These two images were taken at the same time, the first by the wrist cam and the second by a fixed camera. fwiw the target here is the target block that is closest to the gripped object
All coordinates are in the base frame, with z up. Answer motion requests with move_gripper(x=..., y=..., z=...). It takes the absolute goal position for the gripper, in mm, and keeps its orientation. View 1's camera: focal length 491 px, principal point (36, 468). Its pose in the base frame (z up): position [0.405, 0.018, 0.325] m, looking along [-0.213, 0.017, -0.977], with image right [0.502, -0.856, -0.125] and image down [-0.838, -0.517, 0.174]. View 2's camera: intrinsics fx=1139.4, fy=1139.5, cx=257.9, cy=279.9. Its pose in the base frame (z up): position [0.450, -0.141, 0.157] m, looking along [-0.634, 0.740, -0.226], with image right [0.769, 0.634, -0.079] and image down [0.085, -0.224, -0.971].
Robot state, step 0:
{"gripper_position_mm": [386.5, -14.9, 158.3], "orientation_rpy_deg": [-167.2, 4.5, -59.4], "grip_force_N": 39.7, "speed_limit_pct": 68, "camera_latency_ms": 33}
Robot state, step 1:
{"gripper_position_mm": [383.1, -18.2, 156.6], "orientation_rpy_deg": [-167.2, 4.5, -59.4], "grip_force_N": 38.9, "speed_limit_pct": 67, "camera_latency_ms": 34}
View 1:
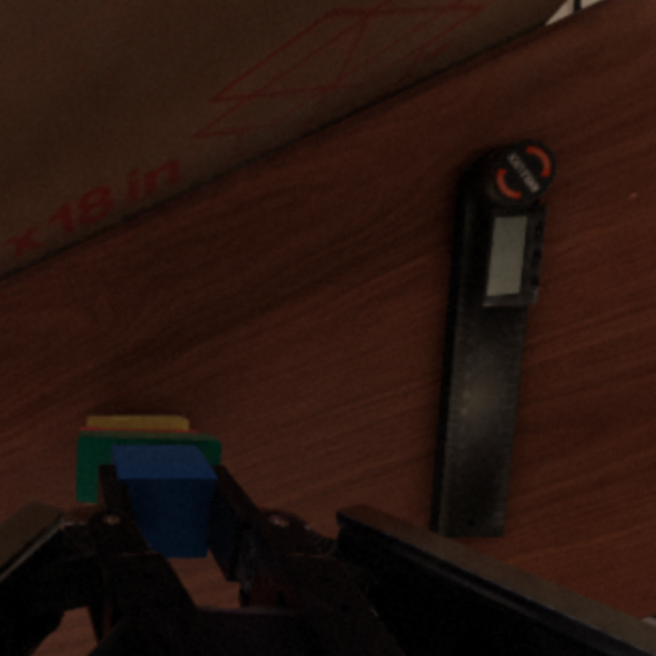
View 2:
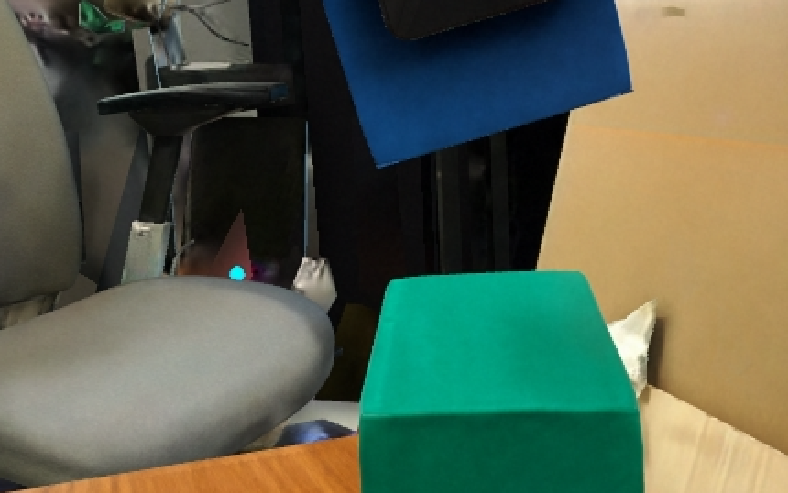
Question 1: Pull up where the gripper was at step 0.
[386.5, -14.9, 158.3]
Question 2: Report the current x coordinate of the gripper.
383.1
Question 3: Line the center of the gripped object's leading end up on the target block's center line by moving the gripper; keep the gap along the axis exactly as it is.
move_gripper(x=382.4, y=-20.2, z=156.6)
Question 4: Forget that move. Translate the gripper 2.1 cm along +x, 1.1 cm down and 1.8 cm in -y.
move_gripper(x=404.1, y=-36.2, z=145.6)
